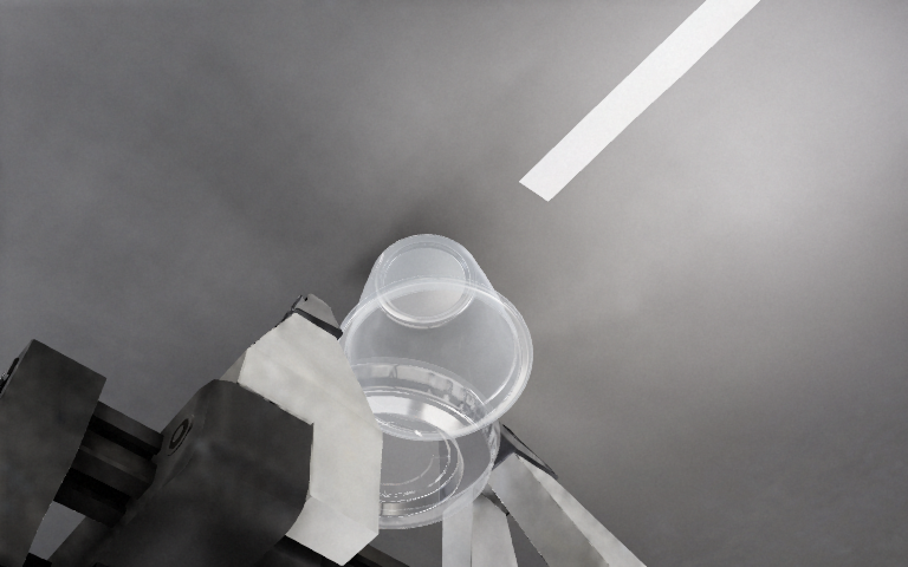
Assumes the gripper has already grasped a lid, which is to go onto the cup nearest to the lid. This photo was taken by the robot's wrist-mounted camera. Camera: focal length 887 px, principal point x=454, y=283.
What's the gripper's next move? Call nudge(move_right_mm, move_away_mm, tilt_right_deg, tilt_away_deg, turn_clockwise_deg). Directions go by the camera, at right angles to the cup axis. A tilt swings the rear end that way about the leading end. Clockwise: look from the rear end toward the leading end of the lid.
nudge(10.4, -11.1, 5, -6, 0)
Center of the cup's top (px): x=433, y=365
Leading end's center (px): x=388, y=438
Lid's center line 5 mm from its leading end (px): x=387, y=456
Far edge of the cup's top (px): x=436, y=443
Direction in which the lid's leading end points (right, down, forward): [0.00, -0.61, 0.79]
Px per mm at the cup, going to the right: 4.7
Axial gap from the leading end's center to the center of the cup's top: 9.8 mm
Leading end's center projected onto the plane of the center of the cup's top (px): x=388, y=409
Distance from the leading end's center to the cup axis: 15.2 mm
